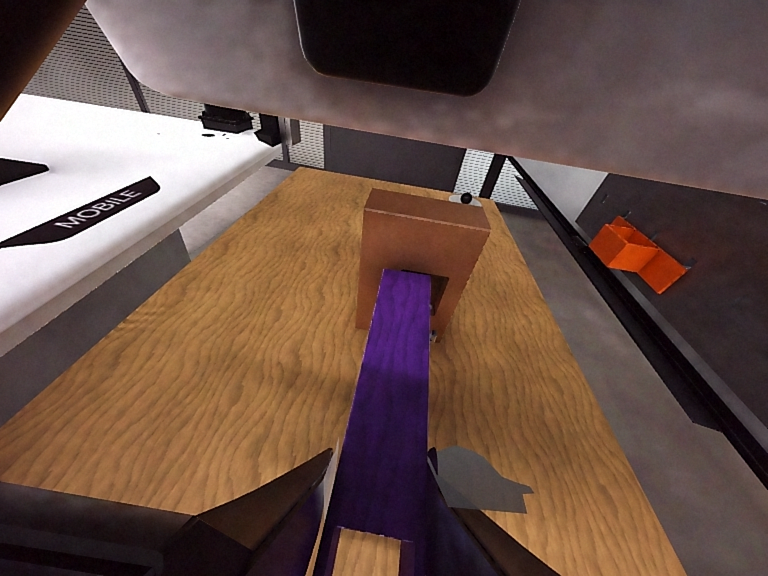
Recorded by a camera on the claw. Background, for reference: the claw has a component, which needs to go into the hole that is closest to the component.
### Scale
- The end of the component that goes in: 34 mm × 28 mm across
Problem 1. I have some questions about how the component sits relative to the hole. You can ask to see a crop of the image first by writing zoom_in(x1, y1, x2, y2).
zoom_in(230, 180, 580, 530)
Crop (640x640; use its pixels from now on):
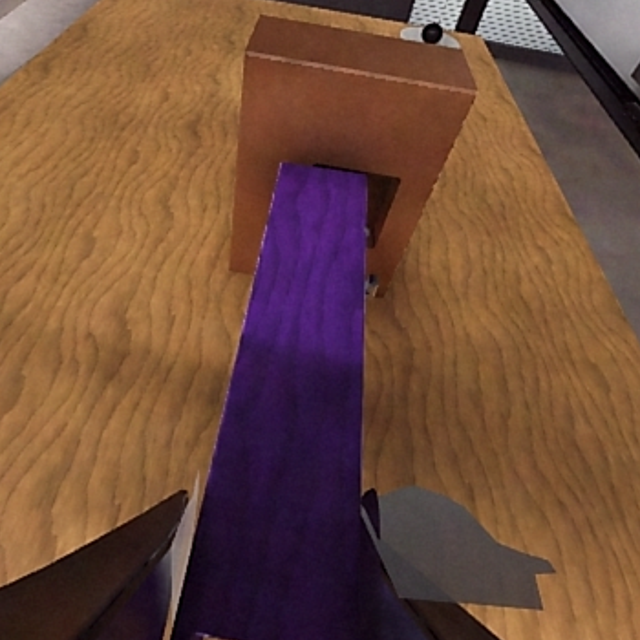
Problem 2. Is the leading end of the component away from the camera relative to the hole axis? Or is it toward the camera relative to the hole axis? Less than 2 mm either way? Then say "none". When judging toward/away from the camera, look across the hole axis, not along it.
Toward
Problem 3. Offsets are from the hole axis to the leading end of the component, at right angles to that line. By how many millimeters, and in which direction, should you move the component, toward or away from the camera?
5.4 mm away from the camera
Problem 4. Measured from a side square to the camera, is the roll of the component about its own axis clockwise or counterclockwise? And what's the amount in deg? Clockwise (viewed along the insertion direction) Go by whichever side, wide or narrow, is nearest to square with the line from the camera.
Clockwise, 2°
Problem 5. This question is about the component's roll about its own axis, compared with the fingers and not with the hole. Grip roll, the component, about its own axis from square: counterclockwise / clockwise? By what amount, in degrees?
Counterclockwise, 3°
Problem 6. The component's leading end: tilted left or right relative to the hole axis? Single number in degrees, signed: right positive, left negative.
1
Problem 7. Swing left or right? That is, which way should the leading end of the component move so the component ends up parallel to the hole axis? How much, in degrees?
Left, 1°
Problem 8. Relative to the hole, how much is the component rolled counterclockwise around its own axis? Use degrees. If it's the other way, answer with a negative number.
3
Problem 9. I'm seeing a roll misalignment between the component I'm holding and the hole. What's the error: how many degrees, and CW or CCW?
3° CCW
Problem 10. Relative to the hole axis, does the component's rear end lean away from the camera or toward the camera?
Away
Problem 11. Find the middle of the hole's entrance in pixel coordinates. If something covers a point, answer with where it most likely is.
(346, 208)
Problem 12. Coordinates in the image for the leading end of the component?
(317, 204)
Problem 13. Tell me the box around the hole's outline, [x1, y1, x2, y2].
[298, 162, 402, 248]
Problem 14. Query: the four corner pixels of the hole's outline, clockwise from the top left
(313, 162), (402, 178), (374, 248), (298, 235)
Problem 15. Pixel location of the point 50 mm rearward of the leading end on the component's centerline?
(301, 332)
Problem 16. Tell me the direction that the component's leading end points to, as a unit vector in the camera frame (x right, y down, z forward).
[0.14, -0.68, 0.72]
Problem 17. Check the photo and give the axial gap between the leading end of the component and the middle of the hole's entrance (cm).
0.45 cm
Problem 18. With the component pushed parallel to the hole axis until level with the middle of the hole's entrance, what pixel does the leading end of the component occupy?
(318, 195)
